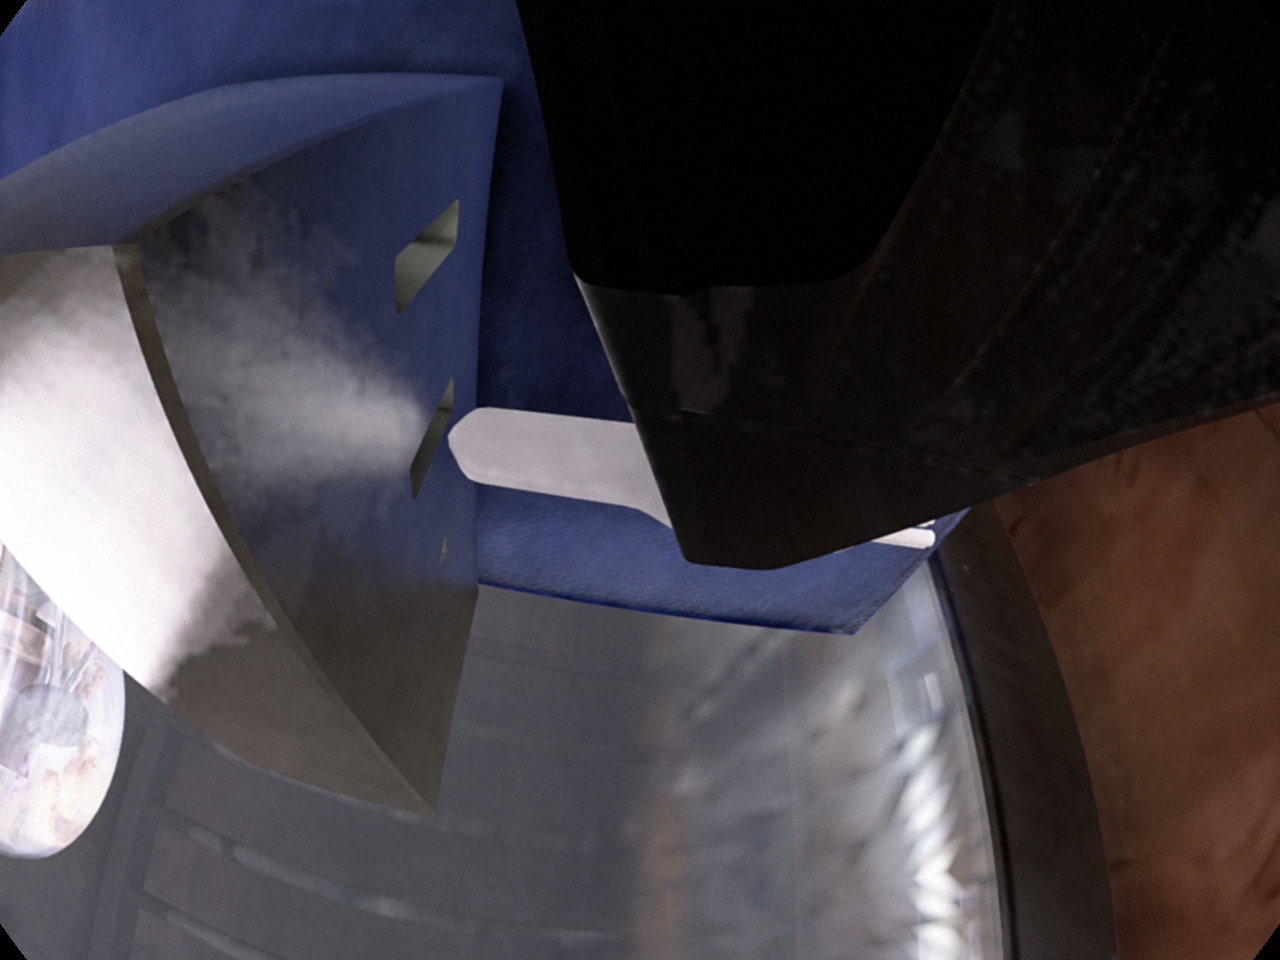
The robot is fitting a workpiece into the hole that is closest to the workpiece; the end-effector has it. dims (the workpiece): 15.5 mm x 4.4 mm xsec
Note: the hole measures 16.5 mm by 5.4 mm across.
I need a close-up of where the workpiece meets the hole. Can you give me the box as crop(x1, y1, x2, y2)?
crop(380, 270, 750, 640)
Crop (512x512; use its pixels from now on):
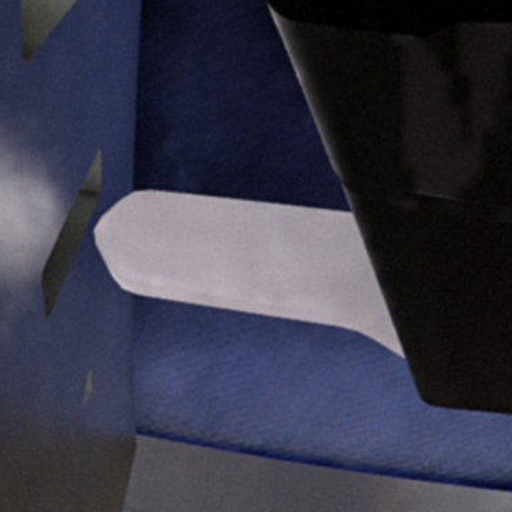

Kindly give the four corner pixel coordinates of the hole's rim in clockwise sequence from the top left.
(100, 146), (101, 192), (46, 322), (40, 275)

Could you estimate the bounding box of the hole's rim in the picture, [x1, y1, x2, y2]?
[40, 146, 101, 322]

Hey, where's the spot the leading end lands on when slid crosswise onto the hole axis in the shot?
(99, 233)

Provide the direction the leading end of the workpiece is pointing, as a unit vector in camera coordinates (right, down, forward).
[-0.98, -0.13, -0.13]

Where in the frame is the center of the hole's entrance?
(74, 228)

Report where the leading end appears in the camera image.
(97, 236)

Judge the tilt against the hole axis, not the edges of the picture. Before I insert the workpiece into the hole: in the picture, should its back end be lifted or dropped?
Dropped

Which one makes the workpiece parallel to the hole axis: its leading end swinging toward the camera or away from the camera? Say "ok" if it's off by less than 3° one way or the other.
ok

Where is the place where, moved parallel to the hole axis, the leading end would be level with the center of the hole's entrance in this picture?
(72, 232)

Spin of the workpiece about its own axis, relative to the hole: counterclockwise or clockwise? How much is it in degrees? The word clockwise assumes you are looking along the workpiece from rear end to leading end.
27° counterclockwise

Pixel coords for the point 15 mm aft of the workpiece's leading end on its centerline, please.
(274, 259)

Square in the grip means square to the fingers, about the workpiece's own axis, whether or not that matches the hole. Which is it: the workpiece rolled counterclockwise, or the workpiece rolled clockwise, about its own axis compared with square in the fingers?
Counterclockwise
